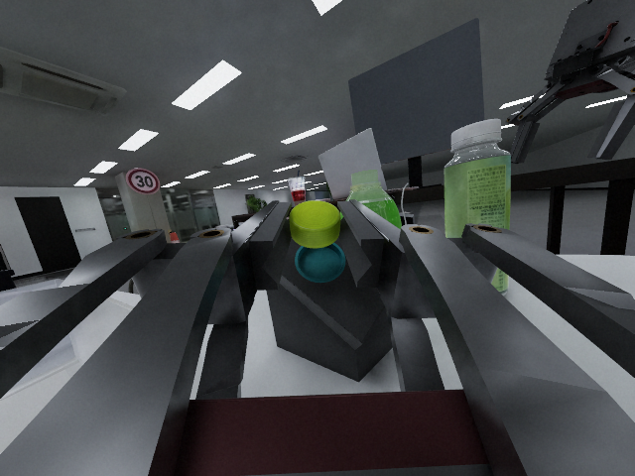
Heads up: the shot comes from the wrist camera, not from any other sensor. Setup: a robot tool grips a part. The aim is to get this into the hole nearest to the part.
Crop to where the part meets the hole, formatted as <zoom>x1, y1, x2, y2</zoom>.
<zoom>250, 170, 380, 300</zoom>
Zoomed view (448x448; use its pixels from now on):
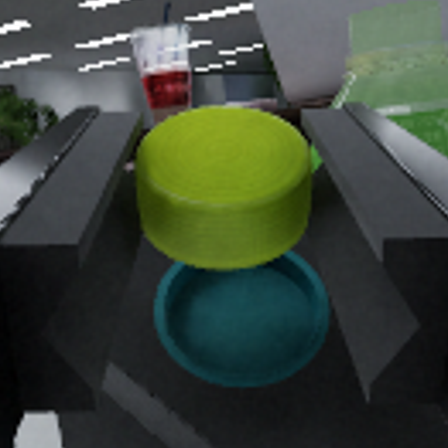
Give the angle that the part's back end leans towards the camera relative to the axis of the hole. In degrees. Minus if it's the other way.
-8
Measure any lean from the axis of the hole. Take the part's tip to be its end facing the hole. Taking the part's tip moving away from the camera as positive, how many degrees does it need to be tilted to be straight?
8°
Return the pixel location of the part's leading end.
[224, 208]
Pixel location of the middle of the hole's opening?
[241, 305]
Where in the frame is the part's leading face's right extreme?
[309, 208]
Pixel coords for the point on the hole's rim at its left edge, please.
[163, 304]
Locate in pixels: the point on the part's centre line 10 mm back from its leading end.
[223, 164]
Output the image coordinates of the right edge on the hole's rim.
[320, 307]
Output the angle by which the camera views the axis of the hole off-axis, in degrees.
31
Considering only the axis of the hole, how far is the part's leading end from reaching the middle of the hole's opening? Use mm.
31.1 mm
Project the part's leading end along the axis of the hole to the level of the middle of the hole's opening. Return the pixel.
[224, 299]
